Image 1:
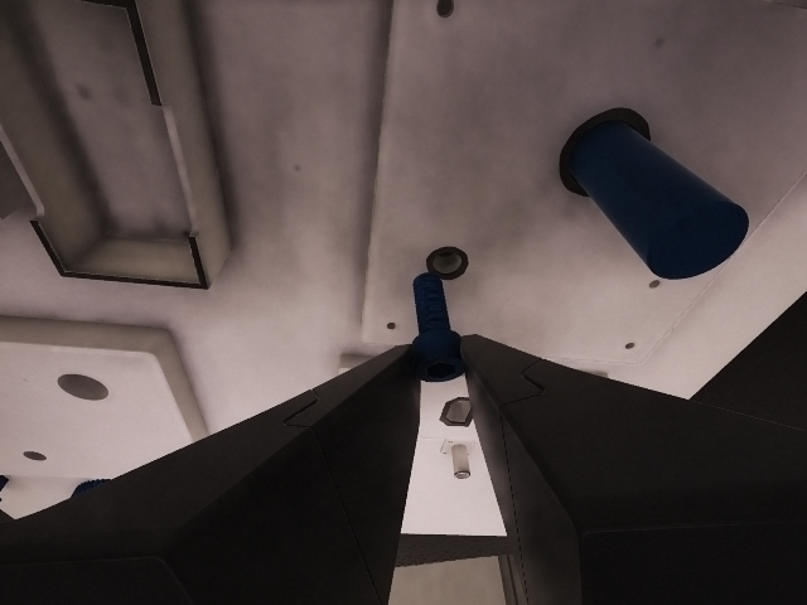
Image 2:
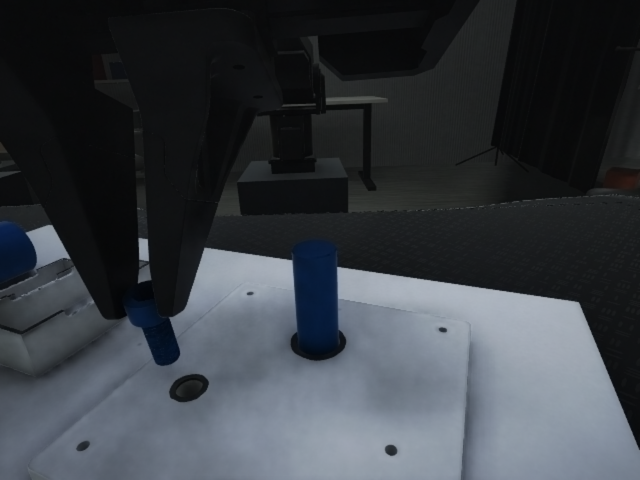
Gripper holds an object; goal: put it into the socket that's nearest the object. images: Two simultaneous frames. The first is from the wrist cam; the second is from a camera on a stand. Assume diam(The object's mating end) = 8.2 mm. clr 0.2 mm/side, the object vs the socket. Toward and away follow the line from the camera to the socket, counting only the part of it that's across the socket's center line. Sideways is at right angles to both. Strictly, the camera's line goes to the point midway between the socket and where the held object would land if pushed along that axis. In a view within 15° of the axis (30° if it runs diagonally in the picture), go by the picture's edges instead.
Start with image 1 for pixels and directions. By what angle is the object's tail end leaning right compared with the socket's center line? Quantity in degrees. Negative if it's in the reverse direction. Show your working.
Leading end at (427, 282)
20 mm back along its center line: (436, 342)
If it were straight, that would be at (432, 333)
The difference has a component of 2.2 px right
At about 4.05 px/mm, that's 2.2 / 4.05 = 0.5 mm
Its tail end leans asin(0.5 / 20) = 1° that way, so its leading end points left
Answer: +1

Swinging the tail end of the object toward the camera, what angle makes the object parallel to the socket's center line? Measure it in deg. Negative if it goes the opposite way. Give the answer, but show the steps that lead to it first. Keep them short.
Leading end at (427, 282)
20 mm back along its center line: (436, 342)
If it were straight, that would be at (432, 333)
The difference has a component of 10.0 px away from the camera
At about 2.75 px/mm, that's 10.0 / 2.75 = 3.6 mm
Its tail end leans asin(3.6 / 20) = 10° that way, so its leading end points toward the camera
Answer: +10

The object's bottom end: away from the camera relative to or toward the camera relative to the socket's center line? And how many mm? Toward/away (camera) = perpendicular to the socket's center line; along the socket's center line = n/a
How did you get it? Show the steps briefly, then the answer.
Image 1: leading end at (427, 282), socket at (447, 263)
Image 2: leading end at (167, 356), socket at (189, 387)
Let g be the gap along the axis, d the offset away from image 1's camera, and s the offset to the right in image 1
s ≈ -6.6 mm
In image 1 it looks 4.1 mm out along the axis: 0.6 g + 0.8 d + 0.04 s = 4.1
In image 2 it looks 11.6 mm out along the axis: 0.76 g - 0.56 d - 0.32 s = 11.6
Solving: g = 10.6 mm, d = -2.5 mm
Answer: toward, 2.5 mm

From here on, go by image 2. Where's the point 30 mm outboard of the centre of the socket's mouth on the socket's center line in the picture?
(172, 311)

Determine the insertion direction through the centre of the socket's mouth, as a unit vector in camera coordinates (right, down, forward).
[0.04, 0.92, 0.38]

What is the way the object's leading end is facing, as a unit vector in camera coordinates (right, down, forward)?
[0.02, 0.84, 0.54]

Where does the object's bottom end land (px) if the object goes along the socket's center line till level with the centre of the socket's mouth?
(173, 381)

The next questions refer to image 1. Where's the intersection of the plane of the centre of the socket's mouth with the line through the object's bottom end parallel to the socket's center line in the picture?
(424, 260)

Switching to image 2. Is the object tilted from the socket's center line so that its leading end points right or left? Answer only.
right
